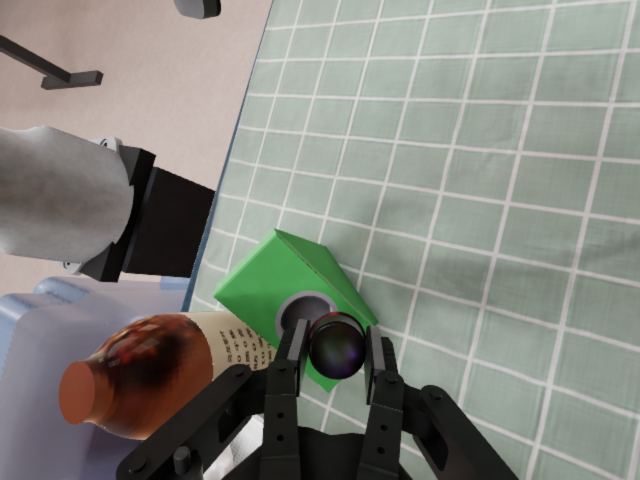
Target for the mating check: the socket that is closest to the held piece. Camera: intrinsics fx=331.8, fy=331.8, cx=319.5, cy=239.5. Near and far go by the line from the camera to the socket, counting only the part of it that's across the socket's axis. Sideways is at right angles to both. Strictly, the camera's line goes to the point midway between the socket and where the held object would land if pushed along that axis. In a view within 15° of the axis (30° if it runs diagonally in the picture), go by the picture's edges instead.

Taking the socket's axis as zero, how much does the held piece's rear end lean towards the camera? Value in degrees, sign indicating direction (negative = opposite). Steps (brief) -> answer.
Leading end at (337, 340)
20 mm back along its center line: (337, 350)
If it were straight, that would be at (346, 358)
The difference has a component of 9.7 px towards the camera
At about 1.69 px/mm, that's 9.7 / 1.69 = 5.7 mm
Its rear end leans asin(5.7 / 20) = 17° that way, so its leading end points away from the camera
So: +17
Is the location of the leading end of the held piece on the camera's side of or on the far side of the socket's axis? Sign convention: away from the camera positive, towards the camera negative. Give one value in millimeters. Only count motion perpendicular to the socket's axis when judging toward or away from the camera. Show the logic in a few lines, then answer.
Leading end at (337, 340), socket at (307, 321)
Gap along the axis ≈ 26.6 mm
Pushed straight in, it lands at (326, 321)
Its miss has a component of 7.9 px away from the camera
Scale that way ≈ 1.4 px/mm
Offset = 7.9 / 1.4 = 5.6 mm
So: +5.6
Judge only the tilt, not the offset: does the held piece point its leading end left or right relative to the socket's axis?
Right
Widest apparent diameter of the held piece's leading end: 58 px
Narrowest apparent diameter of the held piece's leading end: 57 px
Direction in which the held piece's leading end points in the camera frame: [0.05, 0.02, 1.00]
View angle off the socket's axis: 26°
